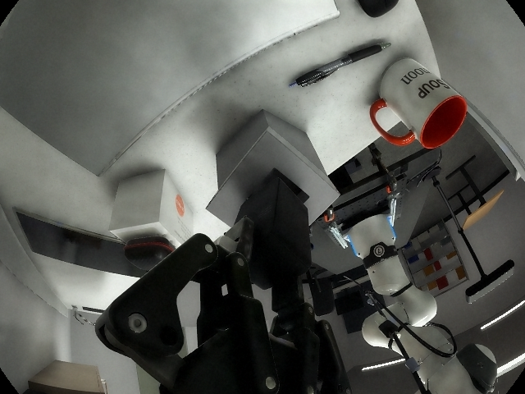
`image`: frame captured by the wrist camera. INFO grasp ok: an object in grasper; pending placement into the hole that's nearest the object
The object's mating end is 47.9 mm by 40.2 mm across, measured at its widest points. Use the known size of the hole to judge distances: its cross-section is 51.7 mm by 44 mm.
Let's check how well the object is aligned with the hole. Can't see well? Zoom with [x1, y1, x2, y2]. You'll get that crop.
[210, 160, 360, 310]
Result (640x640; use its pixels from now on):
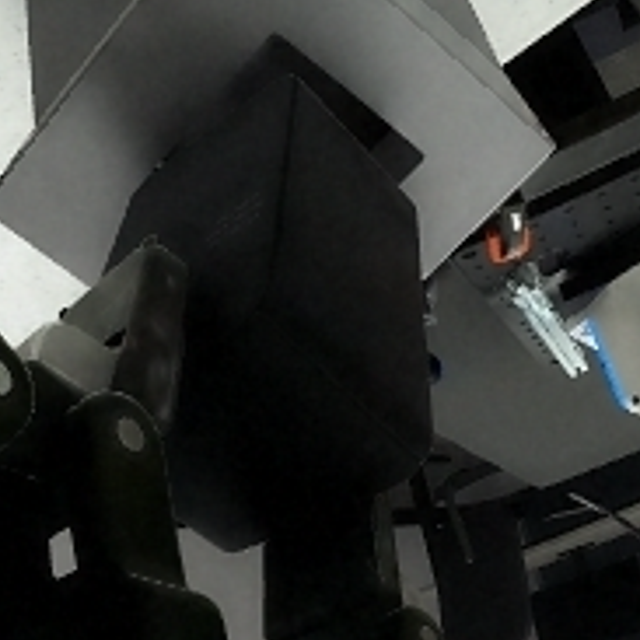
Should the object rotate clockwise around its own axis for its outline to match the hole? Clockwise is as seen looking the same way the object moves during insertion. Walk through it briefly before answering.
Across its leading end, its midline runs from [211, 125] to [331, 246]
Matched to the hole, that would run from [200, 134] to [342, 238]
So it's rolled about 9° clockwise
So: No
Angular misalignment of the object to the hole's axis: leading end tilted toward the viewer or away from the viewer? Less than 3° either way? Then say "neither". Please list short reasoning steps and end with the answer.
Leading end at [273, 188]
50 mm back along its center line: [251, 347]
If it were straight, that would be at [270, 312]
The difference has a component of 38.7 px away from the viewer
At about 4.88 px/mm, that's 38.7 / 4.88 = 7.9 mm
Its tail end leans asin(7.9 / 50) = 9° that way, so its leading end points toward the viewer
So: Toward
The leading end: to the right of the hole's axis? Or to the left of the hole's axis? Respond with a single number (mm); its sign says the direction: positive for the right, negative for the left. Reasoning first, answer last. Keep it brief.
Leading end at [273, 188], hole at [275, 179]
Gap along the axis ≈ 4.6 mm
Pushed straight in, it lands at [273, 179]
Its miss has a component of 1.5 px to the left
Scale that way ≈ 4.53 px/mm
Offset = 1.5 / 4.53 = 0.3 mm
So: -0.3
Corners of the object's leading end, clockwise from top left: [142, 176], [286, 69], [406, 199], [262, 289]
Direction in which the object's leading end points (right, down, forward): [0.12, -0.52, 0.84]
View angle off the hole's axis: 24°
